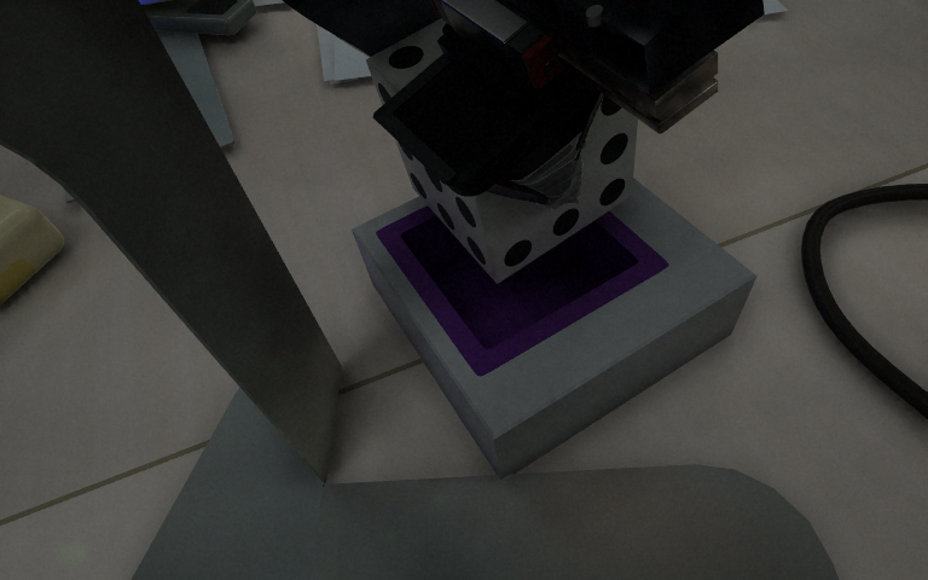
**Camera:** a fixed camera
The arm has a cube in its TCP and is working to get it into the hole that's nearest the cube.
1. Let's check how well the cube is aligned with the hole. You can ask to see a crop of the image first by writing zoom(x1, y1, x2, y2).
zoom(330, 60, 760, 490)
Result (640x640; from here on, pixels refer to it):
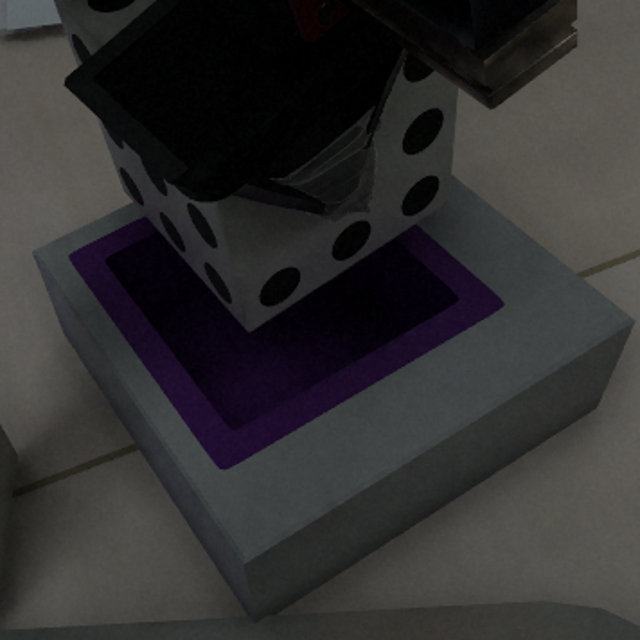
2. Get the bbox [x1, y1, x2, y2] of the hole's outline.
[102, 157, 462, 432]
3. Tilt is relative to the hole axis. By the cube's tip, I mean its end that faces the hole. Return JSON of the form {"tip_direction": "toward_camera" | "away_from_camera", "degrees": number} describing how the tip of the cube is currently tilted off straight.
{"tip_direction": "away_from_camera", "degrees": 4}
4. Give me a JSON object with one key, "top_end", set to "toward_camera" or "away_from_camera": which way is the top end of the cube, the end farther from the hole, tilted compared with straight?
{"top_end": "toward_camera"}
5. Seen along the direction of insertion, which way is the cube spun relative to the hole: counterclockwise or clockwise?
It's spun counterclockwise.
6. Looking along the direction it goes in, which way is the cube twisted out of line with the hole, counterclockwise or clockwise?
It's twisted 2° counterclockwise out of line.
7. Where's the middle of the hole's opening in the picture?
(273, 278)
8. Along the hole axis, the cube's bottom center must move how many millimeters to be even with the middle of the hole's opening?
8.0 mm
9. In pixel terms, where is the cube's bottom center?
(278, 197)
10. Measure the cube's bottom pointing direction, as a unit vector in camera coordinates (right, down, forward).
[0.18, 0.54, 0.82]
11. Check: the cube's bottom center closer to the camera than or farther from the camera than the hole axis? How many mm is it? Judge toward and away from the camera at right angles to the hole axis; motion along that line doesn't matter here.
18.8 mm farther
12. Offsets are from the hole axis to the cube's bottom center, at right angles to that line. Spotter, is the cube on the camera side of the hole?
No
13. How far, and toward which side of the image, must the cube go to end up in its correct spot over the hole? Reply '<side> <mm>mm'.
left 2.6mm
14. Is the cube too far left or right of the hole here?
right
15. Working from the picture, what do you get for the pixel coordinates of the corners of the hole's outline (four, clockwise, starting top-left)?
(102, 259), (305, 157), (462, 299), (232, 432)
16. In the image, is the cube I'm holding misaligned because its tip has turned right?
Yes
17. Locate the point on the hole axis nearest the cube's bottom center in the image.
(271, 255)
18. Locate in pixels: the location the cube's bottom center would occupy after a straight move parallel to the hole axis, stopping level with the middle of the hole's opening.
(280, 221)
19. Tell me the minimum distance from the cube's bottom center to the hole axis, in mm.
19.0
